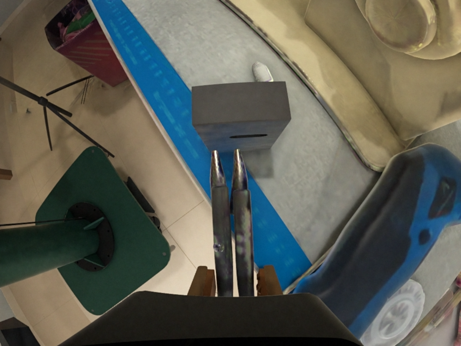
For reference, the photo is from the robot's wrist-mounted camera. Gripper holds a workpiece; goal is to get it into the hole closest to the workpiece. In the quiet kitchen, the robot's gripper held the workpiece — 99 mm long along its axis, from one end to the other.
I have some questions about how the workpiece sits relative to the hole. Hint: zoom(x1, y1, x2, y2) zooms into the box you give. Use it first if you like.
zoom(160, 120, 340, 300)
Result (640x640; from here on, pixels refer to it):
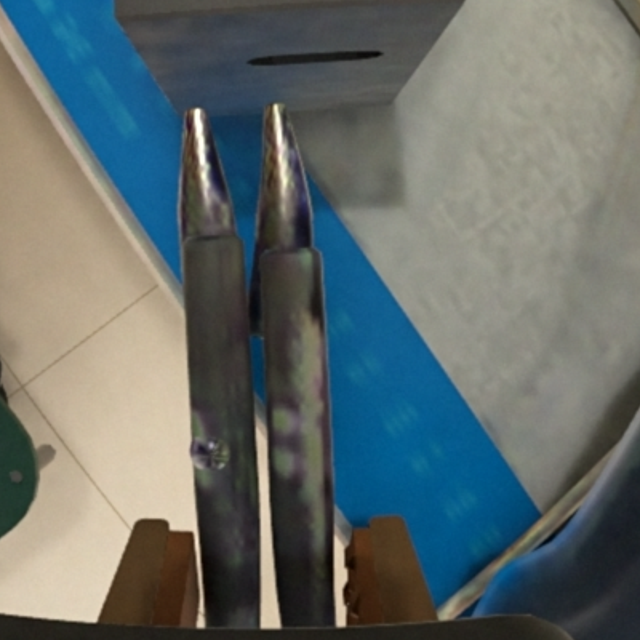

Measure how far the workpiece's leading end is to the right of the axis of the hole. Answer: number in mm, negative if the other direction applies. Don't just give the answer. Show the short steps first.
Leading end at x=235, y=105, hole at x=315, y=58
Gap along the axis ≈ 6.8 mm
Pushed straight in, it lands at x=232, y=52
Its miss has a component of 82.5 px to the left
Scale that way ≈ 7.76 px/mm
Offset = 82.5 / 7.76 = 10.6 mm
=> -10.6

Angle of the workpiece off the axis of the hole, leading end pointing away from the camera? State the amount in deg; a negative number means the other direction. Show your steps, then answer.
If it were straight, the workpiece would be seen about 78° from end-on
It's seen about 79° from end-on
Its tail end leans 79 - 78 = 1° further from the camera, so its leading end points nearer to the camera
=> -1

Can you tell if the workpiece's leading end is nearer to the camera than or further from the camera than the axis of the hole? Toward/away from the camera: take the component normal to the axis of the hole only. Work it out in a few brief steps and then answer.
Leading end at x=235, y=105, hole at x=315, y=58
Gap along the axis ≈ 6.8 mm
Pushed straight in, it lands at x=232, y=52
Its miss has a component of 11.4 px nearer to the camera
Scale that way ≈ 2.04 px/mm
Offset = 11.4 / 2.04 = 5.6 mm
=> Nearer

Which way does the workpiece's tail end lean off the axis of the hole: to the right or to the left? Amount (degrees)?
0°

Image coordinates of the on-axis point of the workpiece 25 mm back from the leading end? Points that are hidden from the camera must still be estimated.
x=246, y=308

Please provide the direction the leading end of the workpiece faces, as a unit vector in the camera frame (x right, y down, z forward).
[-0.06, -0.99, 0.09]

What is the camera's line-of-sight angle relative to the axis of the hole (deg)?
75

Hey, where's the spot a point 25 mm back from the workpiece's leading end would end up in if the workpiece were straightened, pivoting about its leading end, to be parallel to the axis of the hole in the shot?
x=247, y=308

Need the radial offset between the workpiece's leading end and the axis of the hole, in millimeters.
12.0
